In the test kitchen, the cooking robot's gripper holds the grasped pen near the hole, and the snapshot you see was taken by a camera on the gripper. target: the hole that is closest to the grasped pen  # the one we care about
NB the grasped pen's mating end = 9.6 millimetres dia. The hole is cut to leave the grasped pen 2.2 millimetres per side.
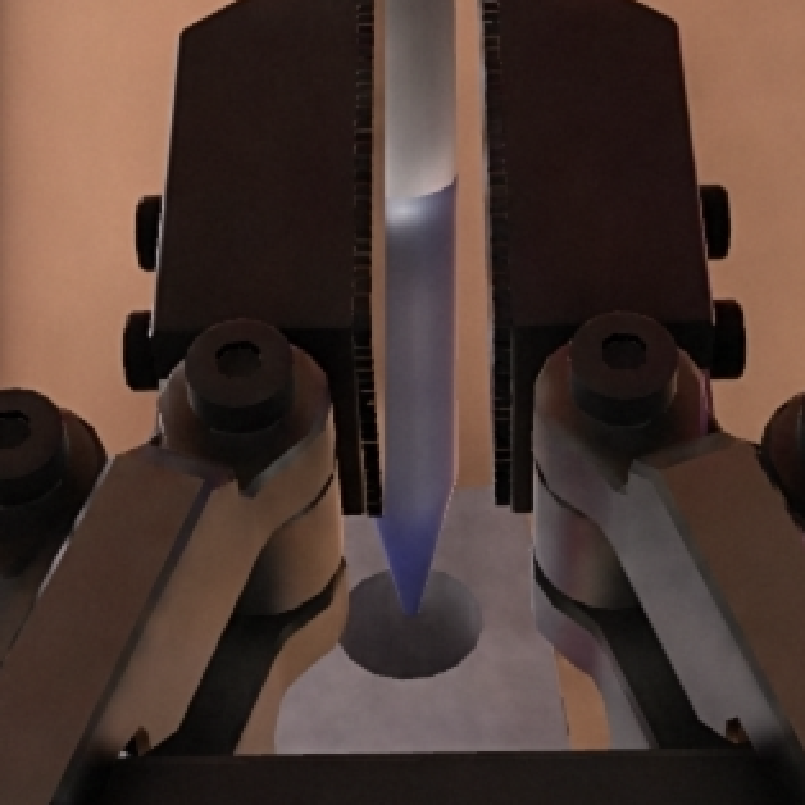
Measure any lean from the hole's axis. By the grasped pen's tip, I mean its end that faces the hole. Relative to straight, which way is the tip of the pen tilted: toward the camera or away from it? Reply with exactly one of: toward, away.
toward

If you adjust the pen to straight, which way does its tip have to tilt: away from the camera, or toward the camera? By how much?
Away from the camera, 9 degrees

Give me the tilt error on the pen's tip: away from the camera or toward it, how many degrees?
Toward the camera, 9°
